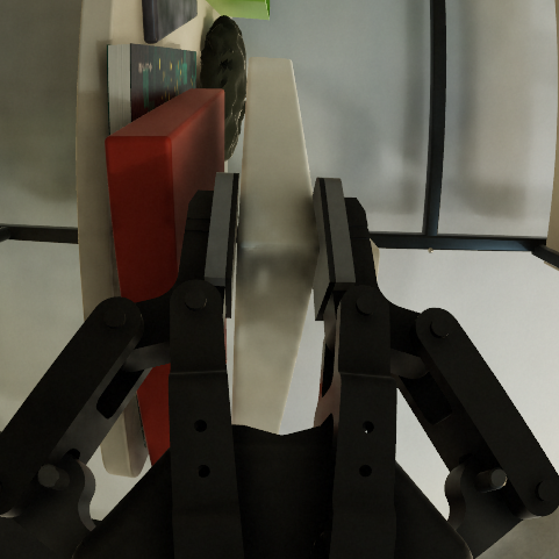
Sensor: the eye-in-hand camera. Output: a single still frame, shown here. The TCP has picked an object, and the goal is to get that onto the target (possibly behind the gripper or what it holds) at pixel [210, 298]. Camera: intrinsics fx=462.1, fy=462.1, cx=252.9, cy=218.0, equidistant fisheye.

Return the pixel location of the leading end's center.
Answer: (237, 287)

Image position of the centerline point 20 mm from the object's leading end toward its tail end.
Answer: (275, 289)

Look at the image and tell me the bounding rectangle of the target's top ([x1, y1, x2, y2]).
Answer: [171, 88, 227, 516]

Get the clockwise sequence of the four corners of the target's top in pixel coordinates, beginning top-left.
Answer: (171, 137), (225, 88), (227, 360), (201, 516)

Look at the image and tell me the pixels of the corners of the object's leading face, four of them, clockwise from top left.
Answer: (248, 55), (237, 301), (230, 479), (237, 244)

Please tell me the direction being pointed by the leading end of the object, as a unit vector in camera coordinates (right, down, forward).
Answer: [-1.00, -0.05, -0.02]

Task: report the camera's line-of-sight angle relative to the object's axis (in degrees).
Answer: 90 deg

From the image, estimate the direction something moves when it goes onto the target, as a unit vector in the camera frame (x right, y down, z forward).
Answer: [-1.00, -0.04, 0.05]

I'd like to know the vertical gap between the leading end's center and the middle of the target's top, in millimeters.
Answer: 15.0 mm

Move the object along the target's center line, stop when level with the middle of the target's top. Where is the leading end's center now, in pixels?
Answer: (209, 286)

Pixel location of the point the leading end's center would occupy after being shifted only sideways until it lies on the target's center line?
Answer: (237, 299)

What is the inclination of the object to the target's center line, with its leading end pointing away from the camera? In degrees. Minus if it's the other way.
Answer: -4

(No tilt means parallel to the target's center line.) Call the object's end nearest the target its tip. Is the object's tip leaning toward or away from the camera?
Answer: It's leaning toward the camera.

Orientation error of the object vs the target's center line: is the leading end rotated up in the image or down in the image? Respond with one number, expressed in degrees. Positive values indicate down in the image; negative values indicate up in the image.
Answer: 0

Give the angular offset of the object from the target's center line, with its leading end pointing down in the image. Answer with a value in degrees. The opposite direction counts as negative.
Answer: 0

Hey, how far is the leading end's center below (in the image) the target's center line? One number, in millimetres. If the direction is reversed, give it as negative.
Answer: -6.7

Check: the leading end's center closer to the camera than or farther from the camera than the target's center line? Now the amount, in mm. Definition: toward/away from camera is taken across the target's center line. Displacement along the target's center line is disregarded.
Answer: Unclear from this view: probably between 14.0 mm closer and 6.0 mm farther. A closer look or another angle would help.

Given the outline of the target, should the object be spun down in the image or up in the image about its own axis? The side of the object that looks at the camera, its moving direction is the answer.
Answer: up
